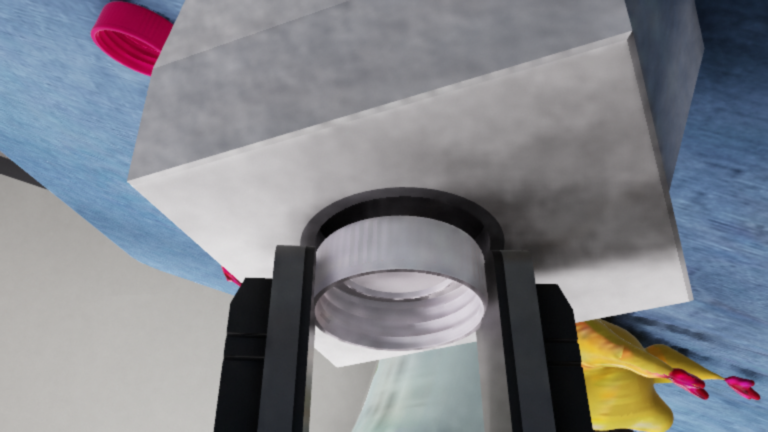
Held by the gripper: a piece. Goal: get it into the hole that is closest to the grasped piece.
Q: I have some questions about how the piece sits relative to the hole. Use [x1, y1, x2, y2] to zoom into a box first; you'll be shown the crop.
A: [250, 120, 540, 410]
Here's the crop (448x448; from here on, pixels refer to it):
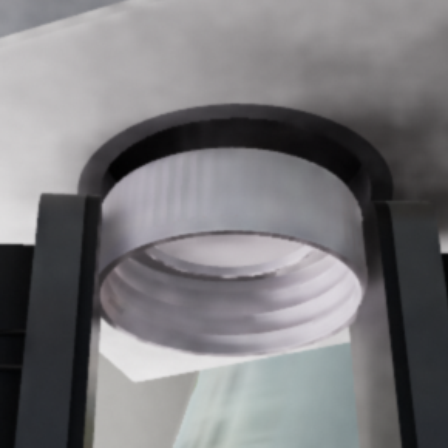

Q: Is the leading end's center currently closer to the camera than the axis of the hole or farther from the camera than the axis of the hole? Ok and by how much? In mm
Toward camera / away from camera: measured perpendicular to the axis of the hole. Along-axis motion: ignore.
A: 1 mm farther

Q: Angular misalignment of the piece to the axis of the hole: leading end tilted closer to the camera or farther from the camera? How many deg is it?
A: 1° closer
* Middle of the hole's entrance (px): (235, 198)
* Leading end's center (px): (229, 215)
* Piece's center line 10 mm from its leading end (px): (230, 289)
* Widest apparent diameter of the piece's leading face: 262 px
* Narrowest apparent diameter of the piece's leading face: 134 px
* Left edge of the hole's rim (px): (99, 201)
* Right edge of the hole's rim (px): (370, 196)
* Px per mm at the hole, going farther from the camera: 4.5
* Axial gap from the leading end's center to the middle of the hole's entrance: 2 mm
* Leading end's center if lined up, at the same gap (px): (235, 209)
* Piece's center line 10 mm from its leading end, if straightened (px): (230, 288)
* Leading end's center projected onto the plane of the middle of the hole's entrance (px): (229, 205)
